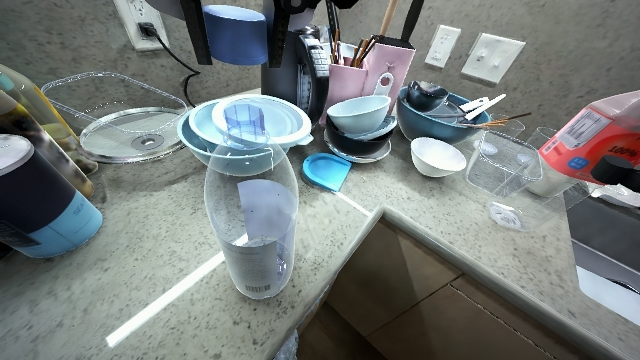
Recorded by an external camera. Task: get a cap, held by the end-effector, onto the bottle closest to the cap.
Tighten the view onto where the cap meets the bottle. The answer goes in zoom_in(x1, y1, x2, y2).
zoom_in(130, 0, 320, 190)
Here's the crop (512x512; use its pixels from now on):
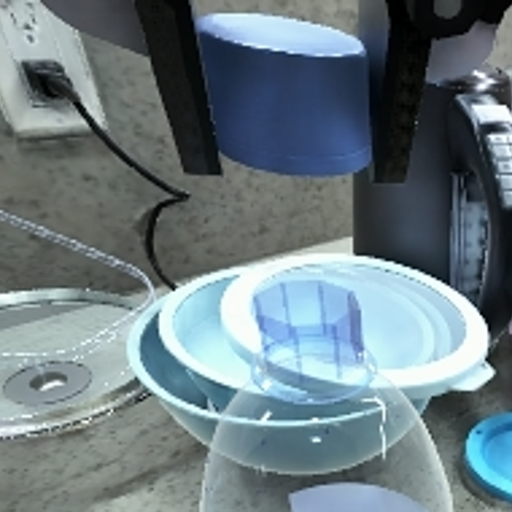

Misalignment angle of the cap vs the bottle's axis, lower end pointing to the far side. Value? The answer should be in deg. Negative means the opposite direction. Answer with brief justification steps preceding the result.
Lower end at (295, 148)
10 mm back along its center line: (290, 89)
If it were straight, that would be at (288, 89)
The difference has a component of 0.5 px to the near side
At about 1.24 px/mm, that's 0.5 / 1.24 = 0.4 mm
Its top leans asin(0.4 / 10) = 2° that way, so its lower end points to the far side
So: 2

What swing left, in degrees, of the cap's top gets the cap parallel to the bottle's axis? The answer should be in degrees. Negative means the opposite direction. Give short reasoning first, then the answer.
Lower end at (295, 148)
10 mm back along its center line: (290, 89)
If it were straight, that would be at (288, 89)
The difference has a component of 1.3 px right
At about 5.65 px/mm, that's 1.3 / 5.65 = 0.2 mm
Its top leans asin(0.2 / 10) = 1° that way, so its lower end points left
So: 1

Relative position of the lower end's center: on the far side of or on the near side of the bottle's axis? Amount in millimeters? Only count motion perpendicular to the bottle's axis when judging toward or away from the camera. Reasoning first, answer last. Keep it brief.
Lower end at (295, 148), bottle at (307, 303)
Gap along the axis ≈ 31.2 mm
Pushed straight on, it lands at (313, 294)
Its miss has a component of 8.5 px to the far side
Scale that way ≈ 2.02 px/mm
Offset = 8.5 / 2.02 = 4.2 mm
So: far side, 4.2 mm

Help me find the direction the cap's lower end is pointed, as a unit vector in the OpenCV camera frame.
[-0.17, 0.68, 0.71]

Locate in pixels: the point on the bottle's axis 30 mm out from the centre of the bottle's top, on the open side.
(289, 161)

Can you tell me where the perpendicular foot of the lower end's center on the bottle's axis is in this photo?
(288, 154)
